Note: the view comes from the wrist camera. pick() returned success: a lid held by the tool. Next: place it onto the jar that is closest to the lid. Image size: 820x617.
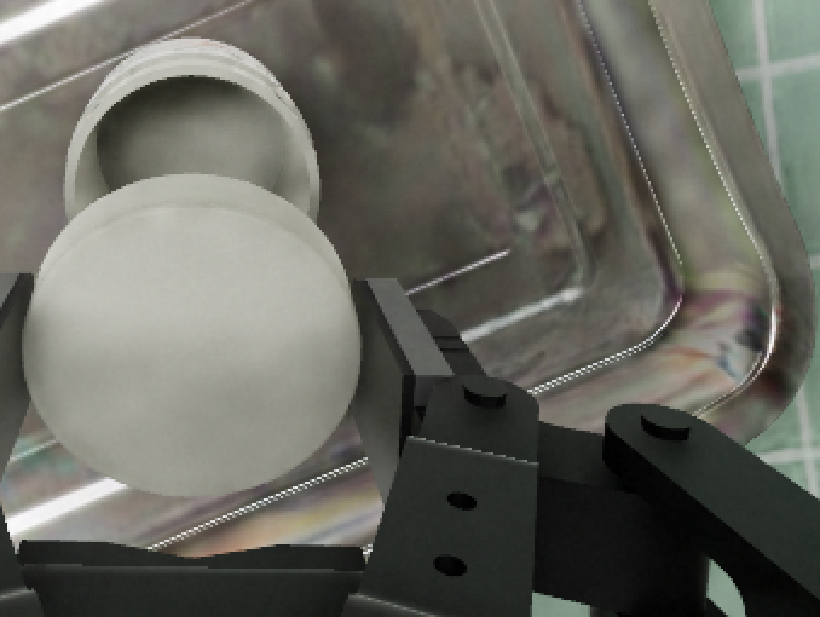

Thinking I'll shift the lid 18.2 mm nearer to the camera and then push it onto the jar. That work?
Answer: No. Swing the lid's rear end 10.9° nearer to the camera, pivoting on its leading end. Then make that move, and slide it straight on.
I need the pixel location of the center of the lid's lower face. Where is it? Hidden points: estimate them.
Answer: (192, 319)
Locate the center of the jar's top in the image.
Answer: (192, 192)
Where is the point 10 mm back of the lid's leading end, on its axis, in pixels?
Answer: (191, 355)
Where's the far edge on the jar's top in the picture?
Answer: (195, 316)
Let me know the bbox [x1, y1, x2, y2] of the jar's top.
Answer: [65, 66, 319, 314]
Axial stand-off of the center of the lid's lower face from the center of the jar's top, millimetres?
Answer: Hard to tell when looking along the axis: roughly 3 to 20 mm. A side view would settle it.
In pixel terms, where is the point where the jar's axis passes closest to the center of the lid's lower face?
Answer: (193, 212)
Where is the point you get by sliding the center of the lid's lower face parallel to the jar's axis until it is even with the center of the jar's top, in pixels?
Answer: (191, 290)
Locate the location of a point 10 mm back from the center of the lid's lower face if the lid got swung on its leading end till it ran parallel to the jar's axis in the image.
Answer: (192, 343)
